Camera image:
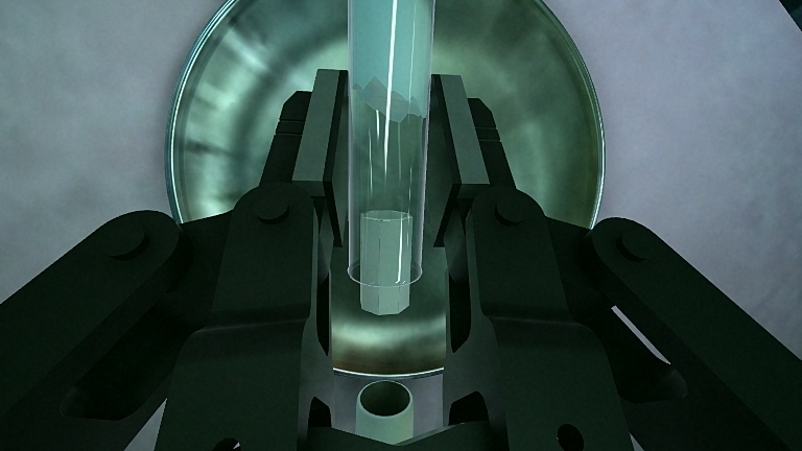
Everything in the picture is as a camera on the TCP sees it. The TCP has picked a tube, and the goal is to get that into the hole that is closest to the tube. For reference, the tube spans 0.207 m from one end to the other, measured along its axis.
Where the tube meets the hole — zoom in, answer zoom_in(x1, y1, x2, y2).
zoom_in(170, 41, 580, 451)
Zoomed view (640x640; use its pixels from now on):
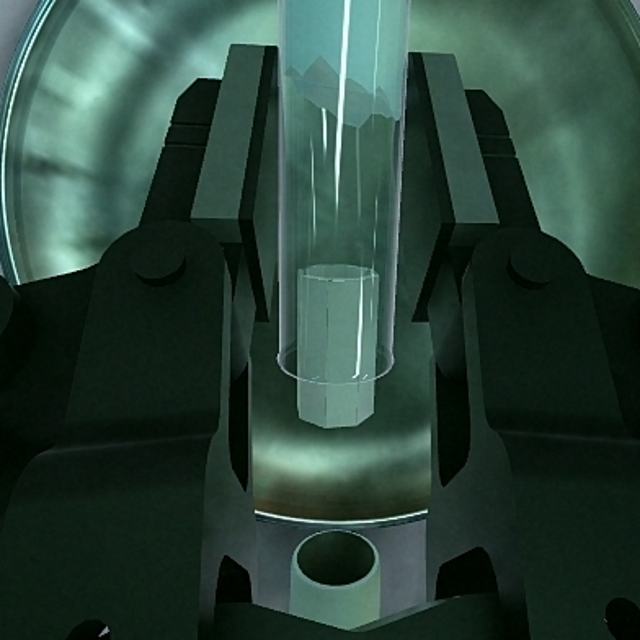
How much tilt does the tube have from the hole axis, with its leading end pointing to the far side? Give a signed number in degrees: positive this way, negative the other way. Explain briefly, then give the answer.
Leading end at x=334, y=408
50 mm back along its center line: x=341, y=128
If it were straight, that would be at x=341, y=130
The difference has a component of 2.9 px to the near side
At about 0.86 px/mm, that's 2.9 / 0.86 = 3.4 mm
Its rear end leans asin(3.4 / 50) = 4° that way, so its leading end points to the far side
=> +4
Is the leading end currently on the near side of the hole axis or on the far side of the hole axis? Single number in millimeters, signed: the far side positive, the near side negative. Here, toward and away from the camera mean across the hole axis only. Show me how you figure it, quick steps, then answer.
Leading end at x=334, y=408, hole at x=336, y=556
Gap along the axis ≈ 33.8 mm
Pushed straight in, it lands at x=330, y=569
Its miss has a component of 12.7 px to the near side
Scale that way ≈ 3.54 px/mm
Offset = 12.7 / 3.54 = 3.6 mm
=> -3.6
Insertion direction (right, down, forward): [-0.03, 0.98, 0.17]
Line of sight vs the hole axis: 52 degrees
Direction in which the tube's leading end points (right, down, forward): [-0.03, 0.97, 0.24]
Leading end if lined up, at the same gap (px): x=340, y=401
